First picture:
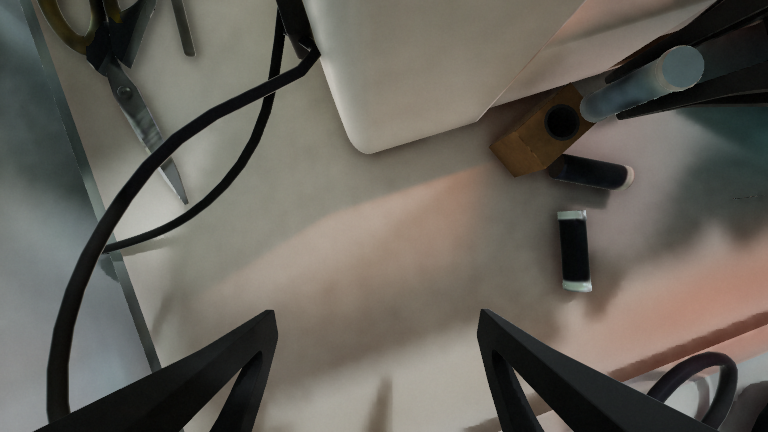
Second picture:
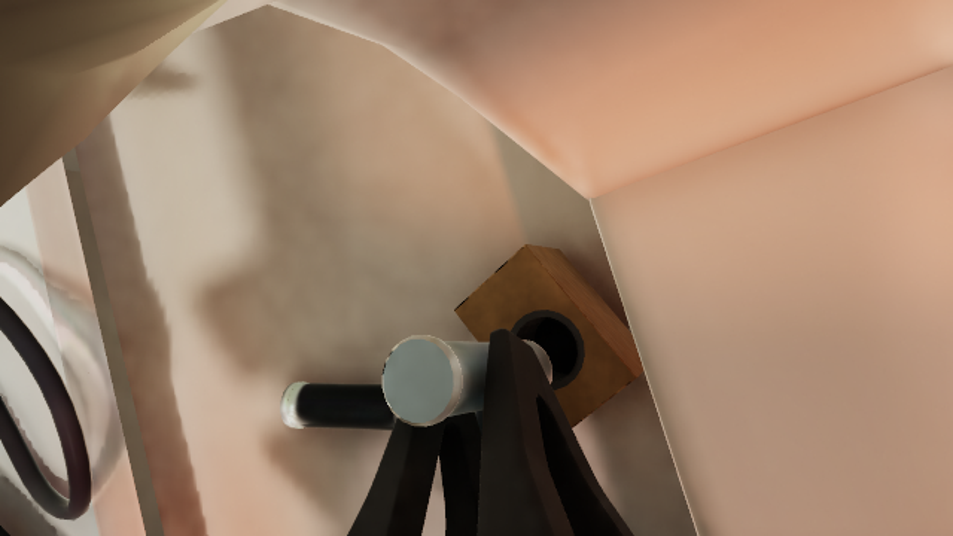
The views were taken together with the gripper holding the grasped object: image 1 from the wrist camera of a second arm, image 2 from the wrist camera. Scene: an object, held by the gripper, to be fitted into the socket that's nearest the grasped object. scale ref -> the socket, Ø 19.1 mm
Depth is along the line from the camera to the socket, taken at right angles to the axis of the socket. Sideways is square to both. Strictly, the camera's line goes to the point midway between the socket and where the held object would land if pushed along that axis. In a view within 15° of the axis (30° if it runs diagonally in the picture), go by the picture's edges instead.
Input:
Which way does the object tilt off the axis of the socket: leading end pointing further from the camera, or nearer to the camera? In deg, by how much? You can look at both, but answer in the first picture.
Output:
Further, 8°
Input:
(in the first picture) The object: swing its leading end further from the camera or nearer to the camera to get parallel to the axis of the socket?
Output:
Nearer
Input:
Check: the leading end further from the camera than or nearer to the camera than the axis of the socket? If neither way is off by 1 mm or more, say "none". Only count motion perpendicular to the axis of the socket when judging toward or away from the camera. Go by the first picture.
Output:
Further
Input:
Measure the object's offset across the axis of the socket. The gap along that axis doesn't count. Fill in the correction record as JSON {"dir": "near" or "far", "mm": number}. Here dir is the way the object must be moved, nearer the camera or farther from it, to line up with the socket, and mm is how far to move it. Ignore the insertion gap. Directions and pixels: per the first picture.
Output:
{"dir": "near", "mm": 3.1}
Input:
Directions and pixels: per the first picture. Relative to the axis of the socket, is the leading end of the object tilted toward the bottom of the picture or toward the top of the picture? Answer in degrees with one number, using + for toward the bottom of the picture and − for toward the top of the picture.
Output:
-1
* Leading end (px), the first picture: [594, 107]
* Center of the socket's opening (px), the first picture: [562, 122]
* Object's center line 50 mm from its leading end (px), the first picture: [682, 67]
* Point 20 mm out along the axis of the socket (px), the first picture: [585, 110]
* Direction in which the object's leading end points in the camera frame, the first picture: [0.05, -0.07, 1.00]
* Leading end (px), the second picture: [522, 372]
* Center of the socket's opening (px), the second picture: [544, 350]
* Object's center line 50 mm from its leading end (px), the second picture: [418, 380]
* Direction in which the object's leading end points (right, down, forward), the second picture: [0.45, 0.12, 0.88]
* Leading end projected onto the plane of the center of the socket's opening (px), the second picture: [547, 361]
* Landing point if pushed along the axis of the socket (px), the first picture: [566, 121]
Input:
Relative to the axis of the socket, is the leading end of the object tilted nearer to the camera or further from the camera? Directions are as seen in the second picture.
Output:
Nearer
